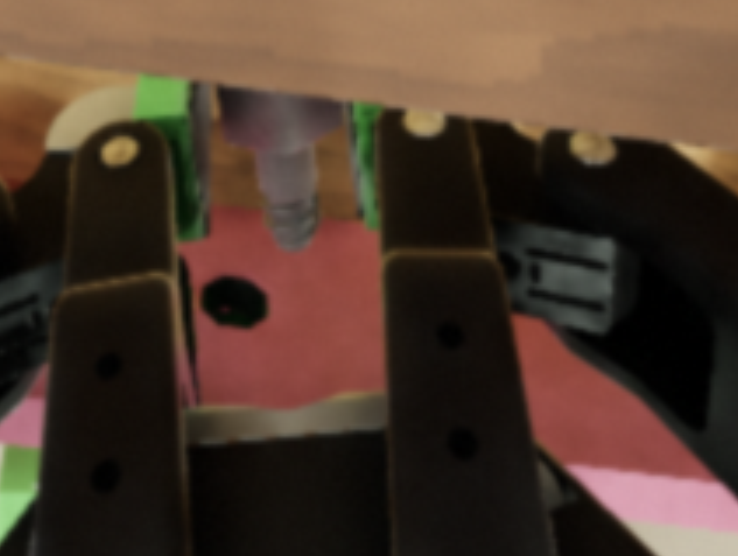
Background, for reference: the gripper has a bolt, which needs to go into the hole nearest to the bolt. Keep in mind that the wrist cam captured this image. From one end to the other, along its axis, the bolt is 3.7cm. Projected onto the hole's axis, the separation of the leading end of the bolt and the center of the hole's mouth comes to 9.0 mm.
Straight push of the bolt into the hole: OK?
No. Tilt the bolt's back end 14° right and 3° away from the camera, pivoting on its leading end. Move the bolt 8.5 mm left and 4.2 mm toward the camera. Then push it straight in.
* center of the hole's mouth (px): (234, 297)
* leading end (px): (294, 242)
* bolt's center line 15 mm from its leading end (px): (285, 162)
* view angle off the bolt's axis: 52°
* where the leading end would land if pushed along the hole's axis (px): (287, 289)
